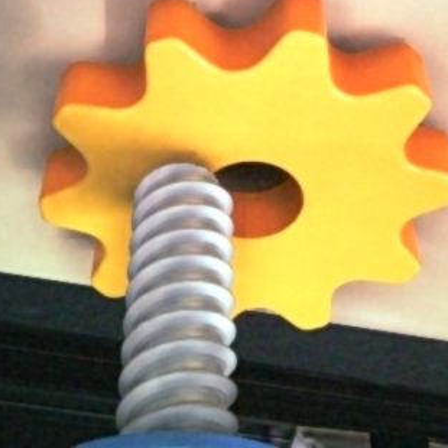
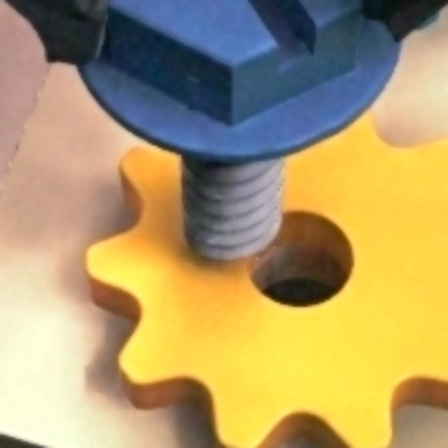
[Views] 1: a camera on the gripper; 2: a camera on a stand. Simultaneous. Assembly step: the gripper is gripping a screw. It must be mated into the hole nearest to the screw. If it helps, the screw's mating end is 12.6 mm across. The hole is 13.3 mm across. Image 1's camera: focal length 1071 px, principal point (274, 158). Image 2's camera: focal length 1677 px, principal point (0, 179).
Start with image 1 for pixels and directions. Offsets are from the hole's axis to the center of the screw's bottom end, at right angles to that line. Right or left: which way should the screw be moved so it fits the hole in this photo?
right

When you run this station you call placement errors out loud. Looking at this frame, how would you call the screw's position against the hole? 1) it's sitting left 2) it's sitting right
1

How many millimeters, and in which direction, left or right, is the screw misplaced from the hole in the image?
9.1 mm, left

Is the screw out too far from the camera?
No
